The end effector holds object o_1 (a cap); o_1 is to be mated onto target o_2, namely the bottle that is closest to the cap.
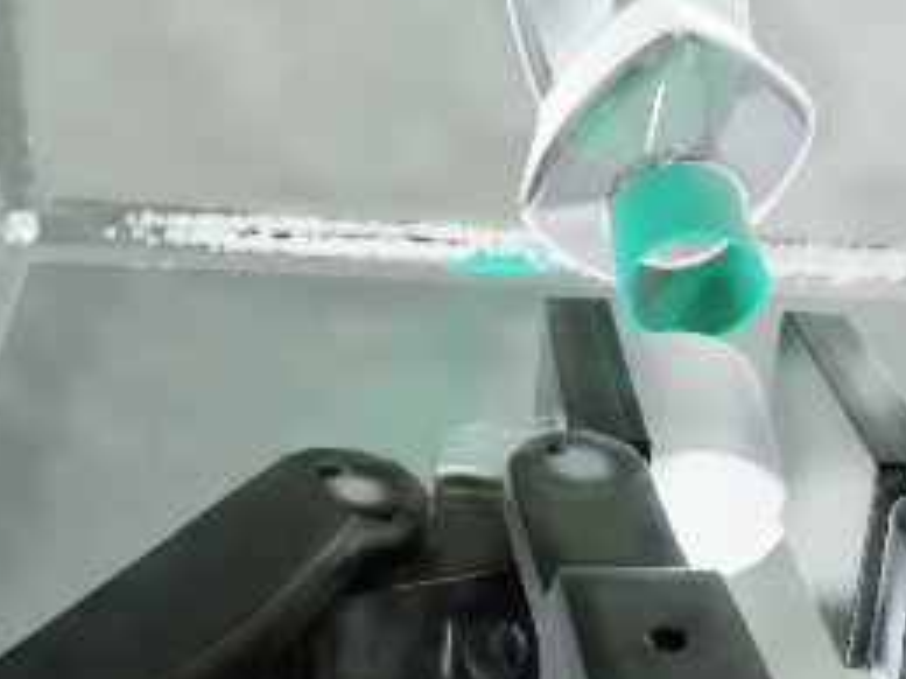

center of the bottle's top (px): [692, 289]
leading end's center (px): [661, 401]
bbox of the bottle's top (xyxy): [618, 232, 767, 344]
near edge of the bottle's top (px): [681, 232]
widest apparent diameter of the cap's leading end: 198 px
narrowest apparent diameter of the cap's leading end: 134 px
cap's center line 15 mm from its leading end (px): [681, 501]
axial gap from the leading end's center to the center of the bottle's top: 0.0272 m
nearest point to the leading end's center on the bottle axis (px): [726, 436]
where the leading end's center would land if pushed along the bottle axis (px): [634, 256]
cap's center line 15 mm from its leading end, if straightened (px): [679, 498]
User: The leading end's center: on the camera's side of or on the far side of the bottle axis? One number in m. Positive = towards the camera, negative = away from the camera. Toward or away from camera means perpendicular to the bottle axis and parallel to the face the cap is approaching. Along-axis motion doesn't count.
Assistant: 0.0078
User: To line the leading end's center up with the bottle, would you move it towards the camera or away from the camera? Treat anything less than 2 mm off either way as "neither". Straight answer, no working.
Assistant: away
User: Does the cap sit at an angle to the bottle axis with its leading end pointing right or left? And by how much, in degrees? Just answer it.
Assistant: left, 1°
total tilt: 2°
